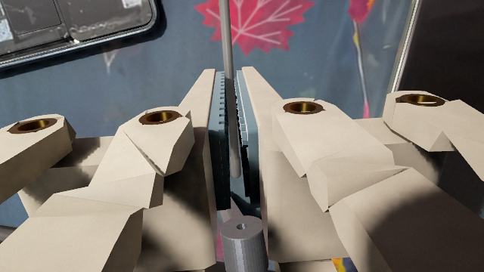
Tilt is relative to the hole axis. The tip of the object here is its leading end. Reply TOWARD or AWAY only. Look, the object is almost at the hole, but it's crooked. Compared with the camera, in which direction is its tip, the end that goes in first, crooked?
AWAY
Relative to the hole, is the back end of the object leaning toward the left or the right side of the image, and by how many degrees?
Toward the right side, 3 degrees
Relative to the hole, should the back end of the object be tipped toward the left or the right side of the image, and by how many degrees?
Toward the left side, 3 degrees
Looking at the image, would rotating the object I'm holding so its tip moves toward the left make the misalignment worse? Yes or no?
Yes
